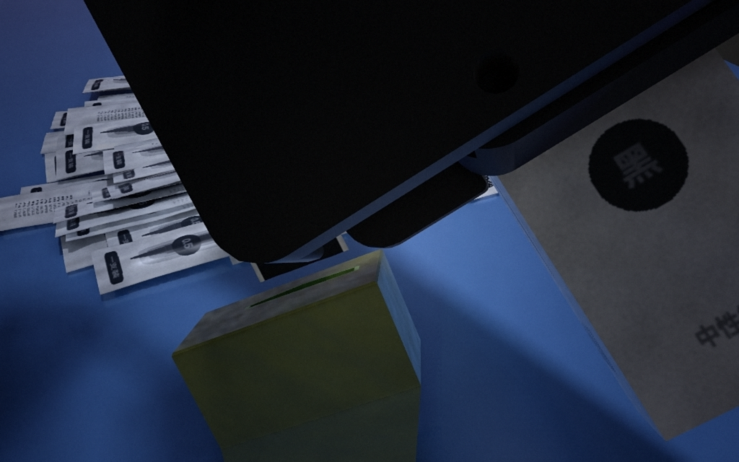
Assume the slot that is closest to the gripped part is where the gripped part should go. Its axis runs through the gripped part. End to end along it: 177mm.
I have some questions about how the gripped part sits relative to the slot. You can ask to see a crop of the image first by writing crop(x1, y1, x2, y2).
crop(210, 160, 420, 370)
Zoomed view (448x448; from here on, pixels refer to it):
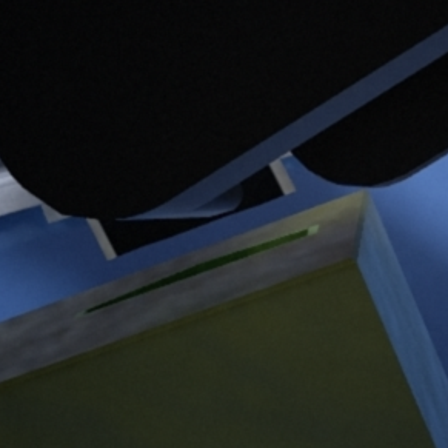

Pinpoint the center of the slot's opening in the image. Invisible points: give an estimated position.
(195, 270)

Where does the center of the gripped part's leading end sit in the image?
(198, 226)

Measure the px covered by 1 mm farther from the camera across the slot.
2.4

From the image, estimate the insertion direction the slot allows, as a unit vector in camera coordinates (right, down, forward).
[0.38, 0.90, 0.23]

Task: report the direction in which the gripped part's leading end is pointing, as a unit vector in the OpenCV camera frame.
[0.43, 0.88, 0.22]

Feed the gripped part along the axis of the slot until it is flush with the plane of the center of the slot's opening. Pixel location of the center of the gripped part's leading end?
(217, 266)

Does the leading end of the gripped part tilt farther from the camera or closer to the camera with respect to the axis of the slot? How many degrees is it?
Closer, 0.9°

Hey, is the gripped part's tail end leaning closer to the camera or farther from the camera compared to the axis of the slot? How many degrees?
Farther, 0.9°

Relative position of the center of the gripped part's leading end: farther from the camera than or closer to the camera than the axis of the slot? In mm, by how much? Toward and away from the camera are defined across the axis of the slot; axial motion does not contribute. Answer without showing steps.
Closer, 2 mm
